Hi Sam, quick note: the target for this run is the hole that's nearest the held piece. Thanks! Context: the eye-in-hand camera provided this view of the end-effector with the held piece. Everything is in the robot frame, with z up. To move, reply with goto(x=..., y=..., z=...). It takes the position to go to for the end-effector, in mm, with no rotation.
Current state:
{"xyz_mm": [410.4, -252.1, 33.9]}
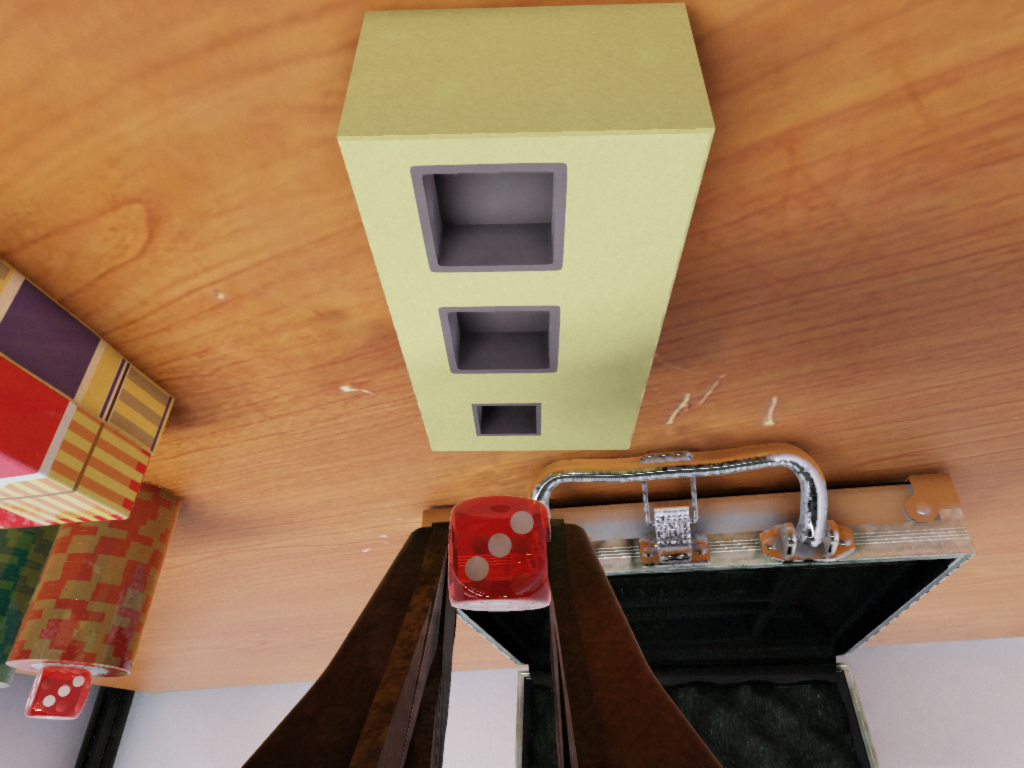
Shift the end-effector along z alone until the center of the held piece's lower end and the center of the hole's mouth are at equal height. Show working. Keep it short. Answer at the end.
Now at [410.4, -252.1, 33.9]
Move by [0.0, 0.0, -32.8]
x: 410.4 + 0.0 = 410.4
y: -252.1 + 0.0 = -252.1
z: 33.9 - 32.8 = 1.1
Answer: goto(x=410.4, y=-252.1, z=1.1)
